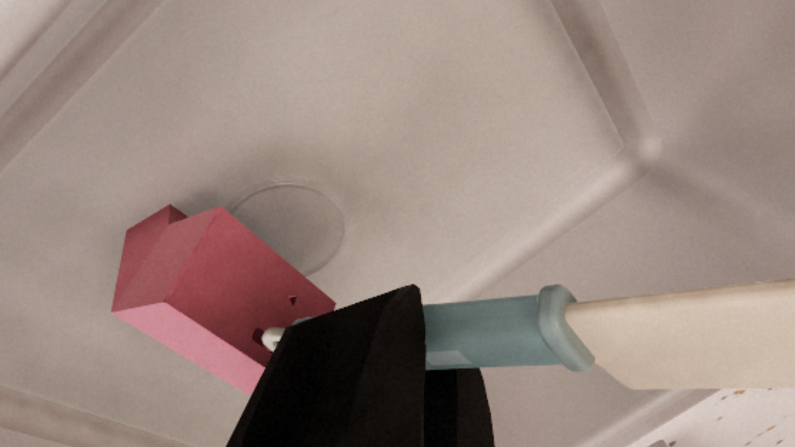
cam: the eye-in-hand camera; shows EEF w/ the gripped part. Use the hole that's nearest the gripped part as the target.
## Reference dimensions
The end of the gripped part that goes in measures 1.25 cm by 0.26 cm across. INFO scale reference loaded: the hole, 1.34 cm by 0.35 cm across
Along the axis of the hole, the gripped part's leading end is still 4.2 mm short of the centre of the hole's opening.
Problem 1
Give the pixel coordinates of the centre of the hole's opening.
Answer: (273, 345)

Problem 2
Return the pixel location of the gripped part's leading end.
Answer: (271, 345)

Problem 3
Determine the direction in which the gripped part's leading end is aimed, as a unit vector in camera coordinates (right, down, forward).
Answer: [-0.78, 0.18, 0.60]

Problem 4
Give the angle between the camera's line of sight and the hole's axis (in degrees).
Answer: 39

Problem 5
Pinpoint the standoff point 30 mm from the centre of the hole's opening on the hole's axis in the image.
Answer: (366, 337)

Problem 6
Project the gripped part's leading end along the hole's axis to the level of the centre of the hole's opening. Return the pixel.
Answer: (259, 346)

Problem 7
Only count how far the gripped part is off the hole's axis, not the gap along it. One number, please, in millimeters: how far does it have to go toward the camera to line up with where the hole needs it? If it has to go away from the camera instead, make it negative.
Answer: -4 mm

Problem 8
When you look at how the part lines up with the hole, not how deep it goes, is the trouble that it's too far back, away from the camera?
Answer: No

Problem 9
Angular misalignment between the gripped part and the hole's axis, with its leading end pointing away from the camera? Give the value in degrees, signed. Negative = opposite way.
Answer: 1

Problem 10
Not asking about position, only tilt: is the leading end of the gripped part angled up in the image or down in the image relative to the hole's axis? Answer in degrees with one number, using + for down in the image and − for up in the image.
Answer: -1
